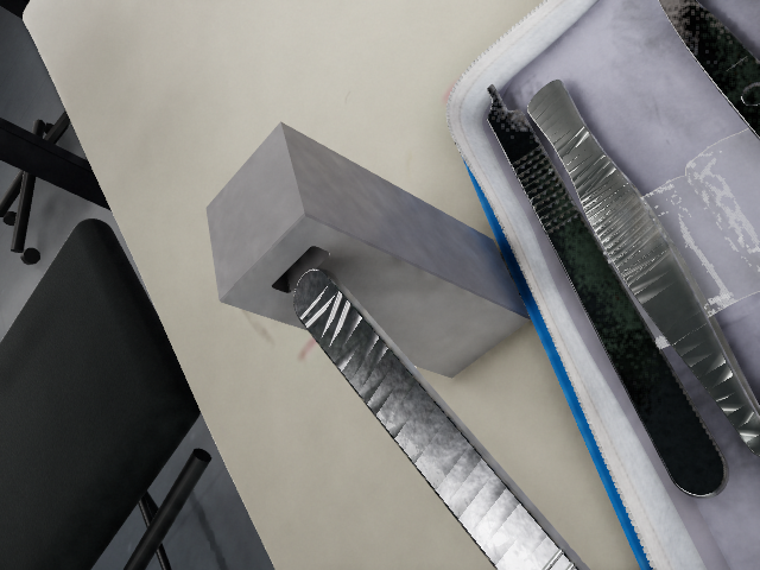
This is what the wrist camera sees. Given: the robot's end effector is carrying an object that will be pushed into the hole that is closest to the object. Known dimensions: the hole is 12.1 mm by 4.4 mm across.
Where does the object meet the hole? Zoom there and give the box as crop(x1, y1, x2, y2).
crop(180, 180, 450, 450)
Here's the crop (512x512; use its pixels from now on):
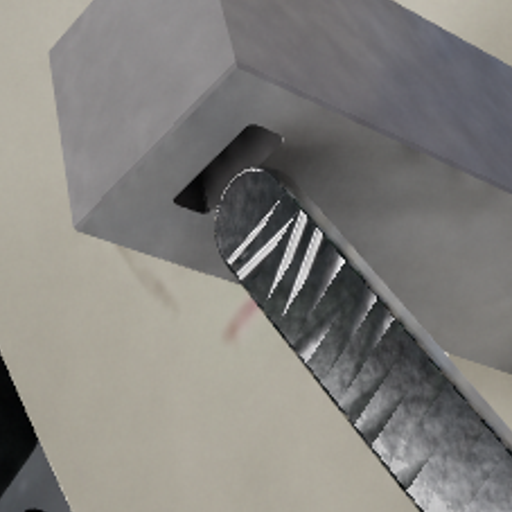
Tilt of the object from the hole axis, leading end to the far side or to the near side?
far side
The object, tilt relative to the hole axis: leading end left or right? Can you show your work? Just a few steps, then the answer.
Leading end at (231, 189)
30 mm back along its center line: (413, 408)
If it were straight, that would be at (301, 480)
The difference has a component of 124.8 px right
At about 12.99 px/mm, that's 124.8 / 12.99 = 9.6 mm
Its back end leans asin(9.6 / 30) = 19° that way, so its leading end points left
=> left
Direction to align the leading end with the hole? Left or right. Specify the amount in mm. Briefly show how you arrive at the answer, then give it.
Leading end at (231, 189), hole at (228, 170)
Gap along the axis ≈ 2.2 mm
Pushed straight in, it lands at (227, 171)
Its miss has a component of 1.0 px left
Scale that way ≈ 10.97 px/mm
Offset = 1.0 / 10.97 = 0.1 mm
=> 0.1 mm right
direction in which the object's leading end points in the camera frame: [-0.53, -0.56, 0.63]
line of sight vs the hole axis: 49°
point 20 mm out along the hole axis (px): (271, 349)
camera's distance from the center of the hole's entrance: 12.6 cm
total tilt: 20°
